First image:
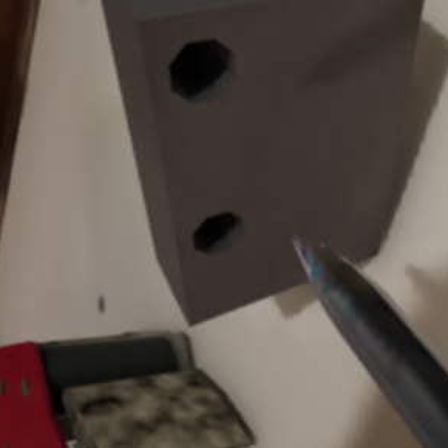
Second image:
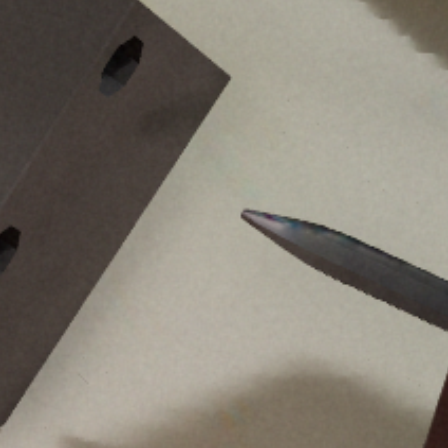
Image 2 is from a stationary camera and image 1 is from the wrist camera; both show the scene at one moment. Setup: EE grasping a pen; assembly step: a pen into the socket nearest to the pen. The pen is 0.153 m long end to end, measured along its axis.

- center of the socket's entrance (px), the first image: (203, 72)
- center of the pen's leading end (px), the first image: (296, 235)
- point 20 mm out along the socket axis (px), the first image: (254, 141)
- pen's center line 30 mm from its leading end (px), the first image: (419, 377)
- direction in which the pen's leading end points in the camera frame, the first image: [-0.53, -0.55, 0.65]
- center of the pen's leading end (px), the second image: (241, 212)
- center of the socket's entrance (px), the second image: (121, 66)
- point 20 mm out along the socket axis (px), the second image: (215, 127)
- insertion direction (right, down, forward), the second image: [-0.74, -0.52, 0.42]
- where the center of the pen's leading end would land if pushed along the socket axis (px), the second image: (92, 115)
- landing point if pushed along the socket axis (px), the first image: (214, 118)

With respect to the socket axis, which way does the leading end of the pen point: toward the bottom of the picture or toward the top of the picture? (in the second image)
down

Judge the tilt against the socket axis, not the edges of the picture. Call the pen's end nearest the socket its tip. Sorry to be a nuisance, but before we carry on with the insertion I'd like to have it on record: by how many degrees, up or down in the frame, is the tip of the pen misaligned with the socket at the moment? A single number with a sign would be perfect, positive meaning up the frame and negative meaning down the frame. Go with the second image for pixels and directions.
-8°

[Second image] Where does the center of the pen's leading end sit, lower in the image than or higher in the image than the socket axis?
lower

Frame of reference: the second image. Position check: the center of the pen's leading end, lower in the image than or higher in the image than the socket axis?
lower

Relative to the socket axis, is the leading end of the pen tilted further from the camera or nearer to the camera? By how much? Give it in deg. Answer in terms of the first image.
further, 7°
